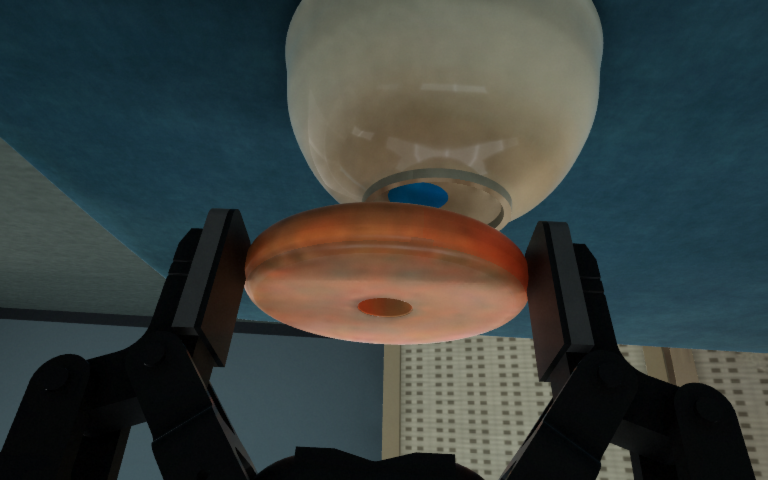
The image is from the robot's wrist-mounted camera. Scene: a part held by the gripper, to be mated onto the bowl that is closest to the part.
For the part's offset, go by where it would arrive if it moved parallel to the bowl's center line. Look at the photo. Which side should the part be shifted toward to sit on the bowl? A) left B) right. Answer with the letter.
B

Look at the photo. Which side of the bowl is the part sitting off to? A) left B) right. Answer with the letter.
A

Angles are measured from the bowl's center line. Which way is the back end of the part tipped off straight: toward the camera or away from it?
The back end is tipped toward the camera.

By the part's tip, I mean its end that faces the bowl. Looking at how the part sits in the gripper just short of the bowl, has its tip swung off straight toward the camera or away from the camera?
Its tip has swung 3.6° away from the camera.
